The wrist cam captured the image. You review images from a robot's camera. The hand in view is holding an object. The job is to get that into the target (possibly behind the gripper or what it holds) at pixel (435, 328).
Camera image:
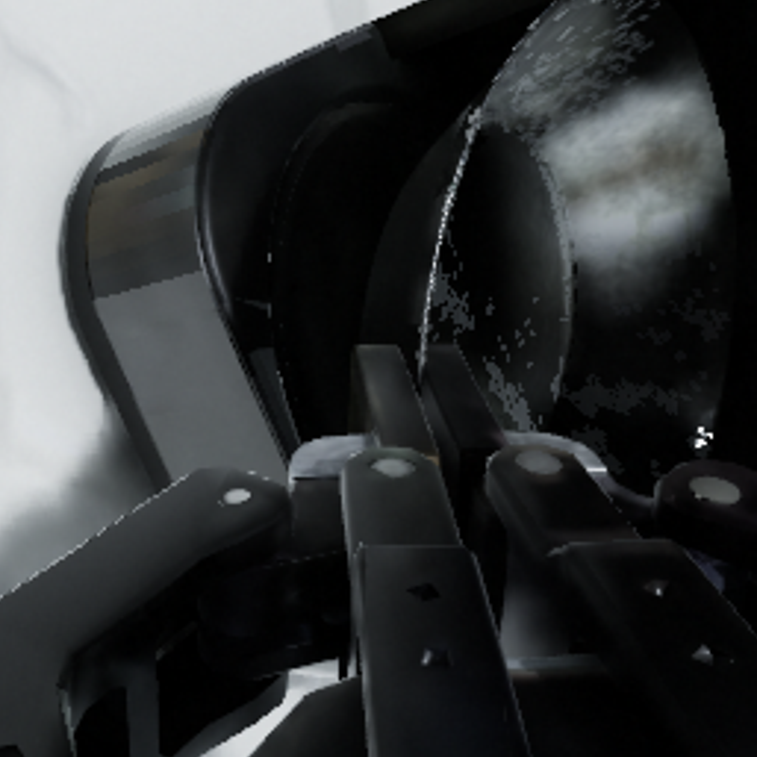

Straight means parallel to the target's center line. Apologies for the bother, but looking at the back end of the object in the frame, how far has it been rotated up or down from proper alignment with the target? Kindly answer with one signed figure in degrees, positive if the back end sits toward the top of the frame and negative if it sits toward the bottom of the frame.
-15°

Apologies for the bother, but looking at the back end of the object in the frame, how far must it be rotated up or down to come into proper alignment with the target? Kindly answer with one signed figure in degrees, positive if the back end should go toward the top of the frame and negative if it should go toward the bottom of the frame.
+15°

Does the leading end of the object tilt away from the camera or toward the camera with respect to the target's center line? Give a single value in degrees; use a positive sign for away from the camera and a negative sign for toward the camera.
2

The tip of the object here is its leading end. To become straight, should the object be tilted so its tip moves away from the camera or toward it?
It should be tilted so its tip moves toward the camera.

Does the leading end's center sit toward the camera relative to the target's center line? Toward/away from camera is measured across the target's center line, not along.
yes

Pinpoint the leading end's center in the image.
(478, 329)

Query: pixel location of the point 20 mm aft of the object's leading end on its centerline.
(567, 340)

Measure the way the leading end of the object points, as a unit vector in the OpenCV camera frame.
[-0.73, -0.10, 0.68]

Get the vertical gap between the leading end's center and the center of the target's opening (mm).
23

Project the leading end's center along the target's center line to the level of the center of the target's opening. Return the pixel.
(388, 345)

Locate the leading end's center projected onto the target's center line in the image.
(523, 311)
